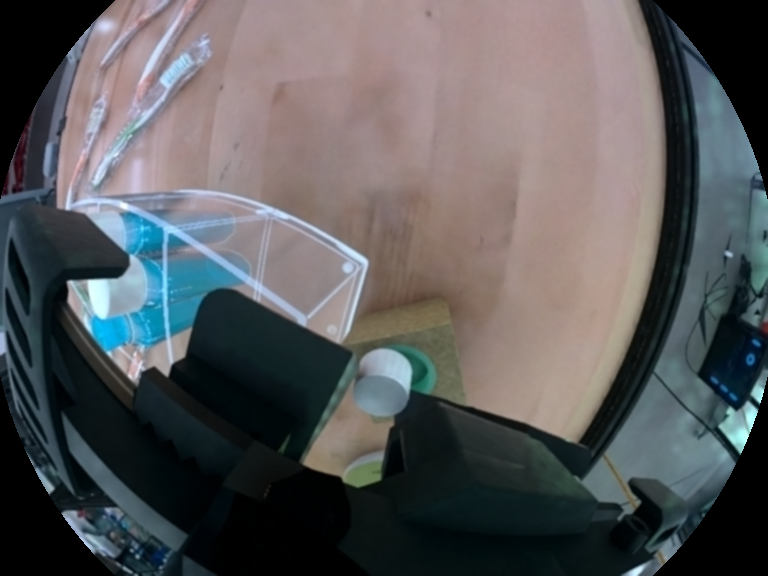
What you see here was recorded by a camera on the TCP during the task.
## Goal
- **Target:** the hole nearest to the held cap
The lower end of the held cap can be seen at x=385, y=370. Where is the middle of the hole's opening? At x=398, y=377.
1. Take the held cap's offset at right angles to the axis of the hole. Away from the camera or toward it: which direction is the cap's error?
Toward the camera.

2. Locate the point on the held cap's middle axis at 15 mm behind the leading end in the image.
x=380, y=392

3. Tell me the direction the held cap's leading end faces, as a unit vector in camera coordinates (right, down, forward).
[0.12, -0.31, 0.94]

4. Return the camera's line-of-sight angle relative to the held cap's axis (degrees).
36°

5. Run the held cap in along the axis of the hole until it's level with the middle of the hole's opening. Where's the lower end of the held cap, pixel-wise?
x=386, y=365
